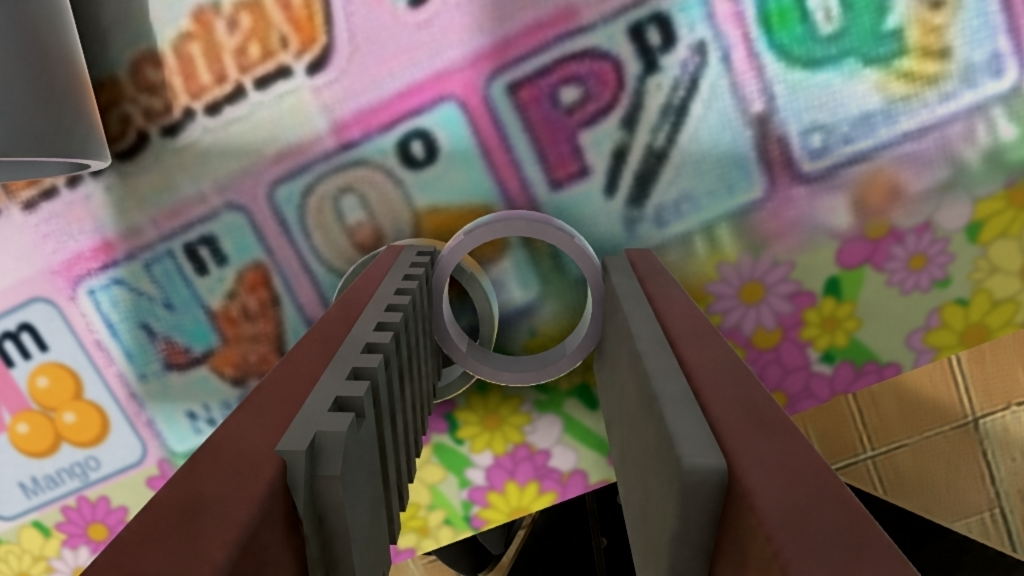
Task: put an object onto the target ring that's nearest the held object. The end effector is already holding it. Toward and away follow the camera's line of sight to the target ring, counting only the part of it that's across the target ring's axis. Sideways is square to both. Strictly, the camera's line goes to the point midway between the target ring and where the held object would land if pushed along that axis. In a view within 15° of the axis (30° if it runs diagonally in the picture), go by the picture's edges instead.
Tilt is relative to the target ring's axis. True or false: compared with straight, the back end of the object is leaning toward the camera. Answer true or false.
false
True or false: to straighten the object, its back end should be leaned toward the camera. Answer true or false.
true
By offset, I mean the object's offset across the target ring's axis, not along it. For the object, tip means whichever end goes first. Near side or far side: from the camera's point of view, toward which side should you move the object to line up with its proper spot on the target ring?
Far side
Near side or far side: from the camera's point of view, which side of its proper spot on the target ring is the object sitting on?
Near side
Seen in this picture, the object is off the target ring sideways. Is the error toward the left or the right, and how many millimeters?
Toward the right, 11.4 mm
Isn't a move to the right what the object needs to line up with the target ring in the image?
No
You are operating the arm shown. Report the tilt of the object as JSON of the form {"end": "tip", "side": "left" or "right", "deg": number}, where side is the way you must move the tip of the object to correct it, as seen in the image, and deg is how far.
{"end": "tip", "side": "right", "deg": 4}
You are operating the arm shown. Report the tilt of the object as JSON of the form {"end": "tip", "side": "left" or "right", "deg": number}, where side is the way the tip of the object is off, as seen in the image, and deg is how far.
{"end": "tip", "side": "left", "deg": 4}
